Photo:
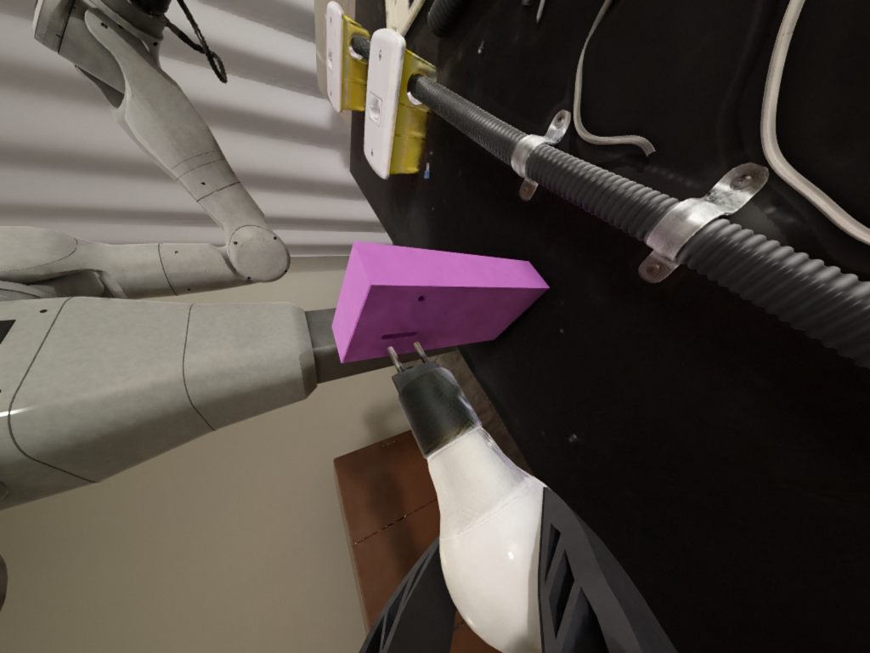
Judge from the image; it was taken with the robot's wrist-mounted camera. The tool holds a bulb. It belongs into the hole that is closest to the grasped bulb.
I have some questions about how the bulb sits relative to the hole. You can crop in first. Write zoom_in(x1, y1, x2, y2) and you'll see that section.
zoom_in(340, 300, 550, 510)
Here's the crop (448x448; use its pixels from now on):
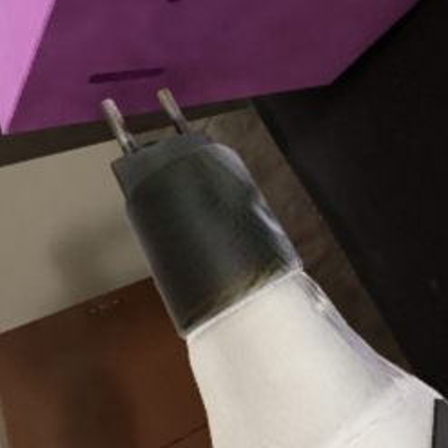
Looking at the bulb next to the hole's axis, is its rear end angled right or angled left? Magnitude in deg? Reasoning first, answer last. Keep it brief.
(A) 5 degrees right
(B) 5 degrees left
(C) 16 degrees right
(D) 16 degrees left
Leading end at (135, 96)
50 mm back along its center line: (217, 256)
If it were straight, that would be at (202, 265)
The difference has a component of 17.9 px right
At about 4.06 px/mm, that's 17.9 / 4.06 = 4.4 mm
Its rear end leans asin(4.4 / 50) = 5° that way, so its leading end points left
So: A
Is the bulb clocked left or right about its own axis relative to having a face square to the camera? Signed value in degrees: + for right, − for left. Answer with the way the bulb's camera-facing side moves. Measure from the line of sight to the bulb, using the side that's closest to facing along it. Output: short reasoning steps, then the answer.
Across its leading end, its midline runs from (100, 102) to (166, 90)
Square to the camera, that would run from (99, 114) to (169, 78)
So it's rolled about 35° right
So: 35
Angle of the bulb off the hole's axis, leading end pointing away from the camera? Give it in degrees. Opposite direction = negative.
1
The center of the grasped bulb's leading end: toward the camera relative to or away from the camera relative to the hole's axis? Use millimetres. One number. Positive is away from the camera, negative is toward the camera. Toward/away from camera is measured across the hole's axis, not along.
7.2
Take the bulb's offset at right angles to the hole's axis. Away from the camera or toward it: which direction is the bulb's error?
Away from the camera.
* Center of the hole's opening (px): (128, 75)
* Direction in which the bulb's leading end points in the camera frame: [-0.47, -0.76, 0.45]
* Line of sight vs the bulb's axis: 63 degrees
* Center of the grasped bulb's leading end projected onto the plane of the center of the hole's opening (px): (131, 86)
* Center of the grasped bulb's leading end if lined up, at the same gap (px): (132, 85)
